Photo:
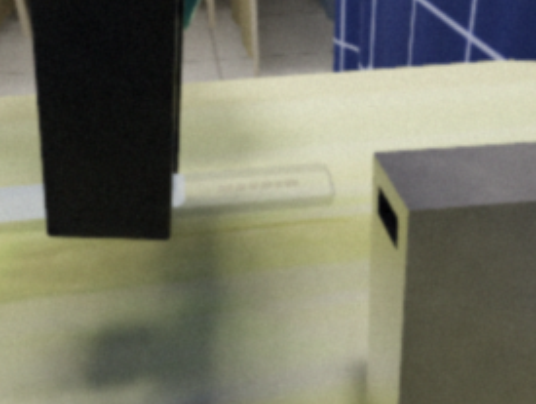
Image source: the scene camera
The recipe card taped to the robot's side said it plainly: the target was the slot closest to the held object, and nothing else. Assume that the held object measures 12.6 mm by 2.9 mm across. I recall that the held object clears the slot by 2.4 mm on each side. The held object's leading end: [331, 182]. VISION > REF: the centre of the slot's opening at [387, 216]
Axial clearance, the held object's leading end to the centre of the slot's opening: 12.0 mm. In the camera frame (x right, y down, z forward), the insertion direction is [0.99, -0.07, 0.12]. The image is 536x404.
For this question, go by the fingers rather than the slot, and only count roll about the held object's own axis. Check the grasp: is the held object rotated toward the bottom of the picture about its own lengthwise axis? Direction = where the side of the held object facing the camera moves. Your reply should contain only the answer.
yes

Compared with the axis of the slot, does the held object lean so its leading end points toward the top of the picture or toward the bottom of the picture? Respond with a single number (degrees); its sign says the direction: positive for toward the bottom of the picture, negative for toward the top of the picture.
-1

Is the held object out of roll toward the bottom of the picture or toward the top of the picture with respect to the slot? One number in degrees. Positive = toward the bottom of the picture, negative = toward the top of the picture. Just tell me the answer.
13
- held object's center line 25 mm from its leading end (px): [219, 191]
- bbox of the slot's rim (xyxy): [377, 184, 398, 250]
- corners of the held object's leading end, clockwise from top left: [327, 161], [336, 194], [335, 204], [326, 171]
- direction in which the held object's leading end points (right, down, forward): [0.99, -0.08, 0.11]
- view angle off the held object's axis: 82°
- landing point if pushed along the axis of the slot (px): [383, 178]
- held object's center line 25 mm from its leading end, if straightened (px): [219, 190]
